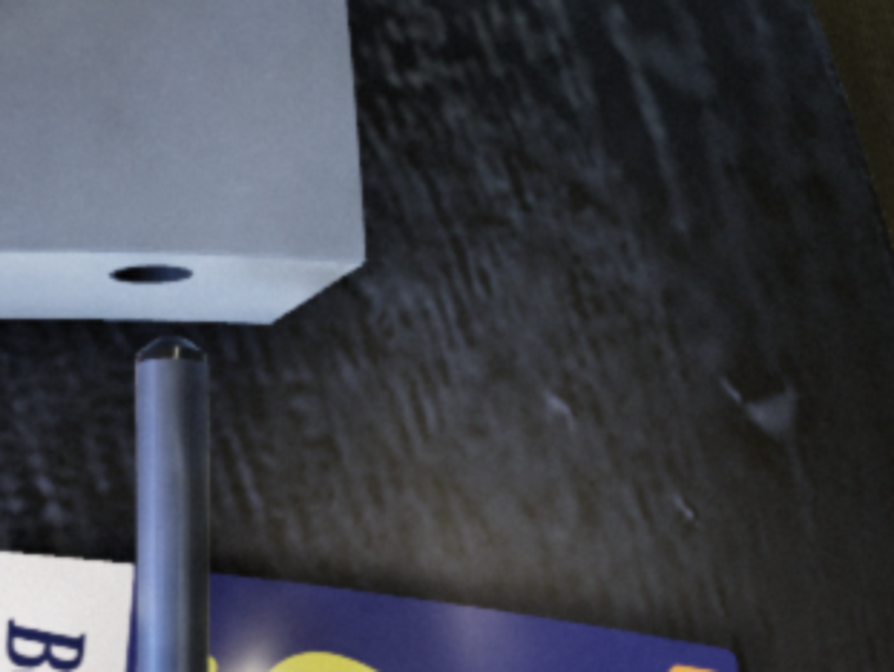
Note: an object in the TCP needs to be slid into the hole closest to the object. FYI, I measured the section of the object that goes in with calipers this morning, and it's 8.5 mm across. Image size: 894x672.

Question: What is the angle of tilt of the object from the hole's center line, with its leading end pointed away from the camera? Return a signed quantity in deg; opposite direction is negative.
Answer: 5

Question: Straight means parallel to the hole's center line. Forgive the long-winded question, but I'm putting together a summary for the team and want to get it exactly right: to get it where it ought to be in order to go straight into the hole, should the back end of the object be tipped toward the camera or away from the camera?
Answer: Away

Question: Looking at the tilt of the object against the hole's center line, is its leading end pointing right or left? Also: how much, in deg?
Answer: right, 1 deg

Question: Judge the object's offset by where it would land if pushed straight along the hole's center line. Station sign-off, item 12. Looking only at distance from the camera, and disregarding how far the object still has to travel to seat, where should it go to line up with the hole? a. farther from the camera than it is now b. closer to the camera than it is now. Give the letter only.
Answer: a
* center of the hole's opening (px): (150,274)
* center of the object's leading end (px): (171,337)
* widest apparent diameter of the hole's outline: 74 px
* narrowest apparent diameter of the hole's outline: 16 px
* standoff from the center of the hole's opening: 9.6 mm
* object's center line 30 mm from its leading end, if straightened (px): (178,587)
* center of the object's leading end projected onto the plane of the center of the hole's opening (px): (167,259)
